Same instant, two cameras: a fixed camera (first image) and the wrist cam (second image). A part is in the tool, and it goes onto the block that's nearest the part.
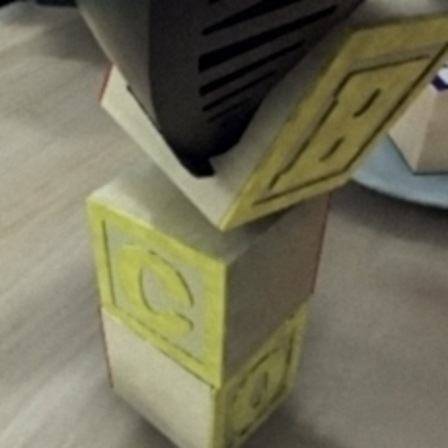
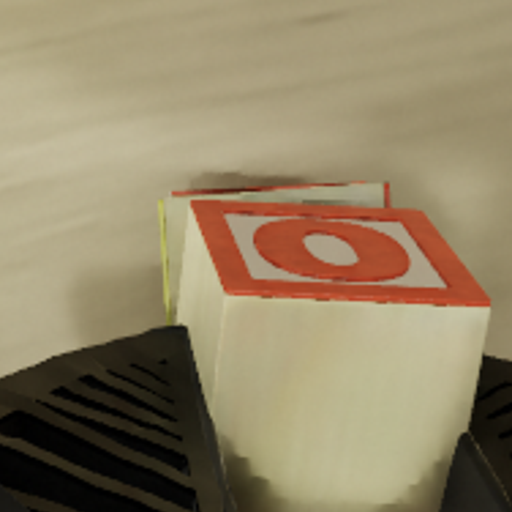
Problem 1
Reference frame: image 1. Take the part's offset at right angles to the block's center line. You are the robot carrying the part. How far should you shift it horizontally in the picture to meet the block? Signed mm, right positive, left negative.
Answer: -2.0 mm

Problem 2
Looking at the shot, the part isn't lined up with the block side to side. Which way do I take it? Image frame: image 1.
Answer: Left

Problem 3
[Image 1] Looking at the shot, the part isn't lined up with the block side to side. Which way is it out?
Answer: Right

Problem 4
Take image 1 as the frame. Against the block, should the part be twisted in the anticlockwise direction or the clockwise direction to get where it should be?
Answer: anticlockwise

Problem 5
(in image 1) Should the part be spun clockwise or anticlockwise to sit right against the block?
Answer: anticlockwise

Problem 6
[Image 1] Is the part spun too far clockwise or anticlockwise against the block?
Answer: clockwise

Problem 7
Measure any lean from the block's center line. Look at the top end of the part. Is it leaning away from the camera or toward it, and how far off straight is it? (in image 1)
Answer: Toward the camera, 6 degrees

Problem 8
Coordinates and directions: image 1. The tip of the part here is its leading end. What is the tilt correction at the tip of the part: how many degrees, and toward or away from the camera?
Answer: 6° toward the camera

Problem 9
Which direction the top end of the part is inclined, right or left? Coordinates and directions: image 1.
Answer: It is inclined to the right.

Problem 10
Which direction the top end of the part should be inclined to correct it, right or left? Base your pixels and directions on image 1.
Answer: It should be inclined to the left.
